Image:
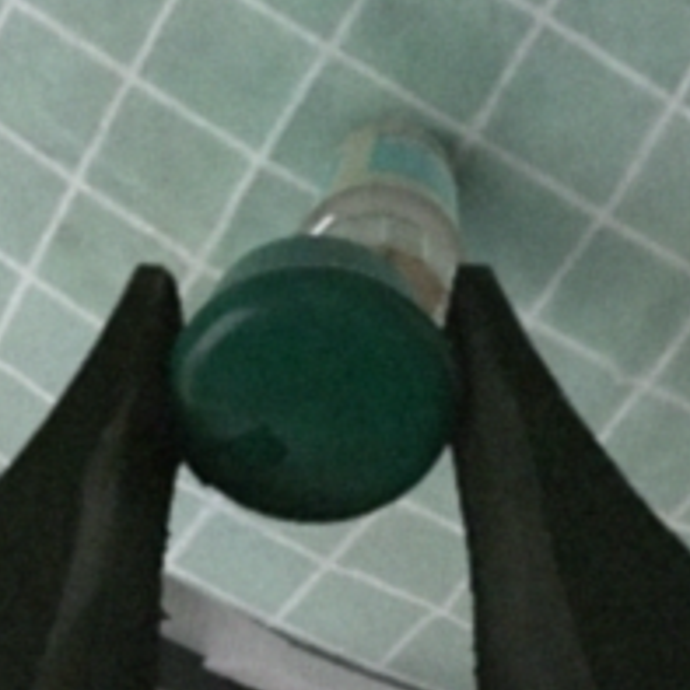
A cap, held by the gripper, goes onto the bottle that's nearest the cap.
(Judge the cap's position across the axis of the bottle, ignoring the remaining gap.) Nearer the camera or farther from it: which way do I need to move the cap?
Farther from it.
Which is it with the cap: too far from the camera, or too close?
Too close to the camera, 4.3 mm.
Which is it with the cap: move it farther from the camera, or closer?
Move it farther from the camera, 4.3 mm.
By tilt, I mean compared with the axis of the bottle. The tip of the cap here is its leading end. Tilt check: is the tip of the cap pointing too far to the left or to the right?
left
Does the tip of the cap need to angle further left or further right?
Further right
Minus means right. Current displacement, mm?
8.4 mm
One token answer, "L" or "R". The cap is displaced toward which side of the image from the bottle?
L
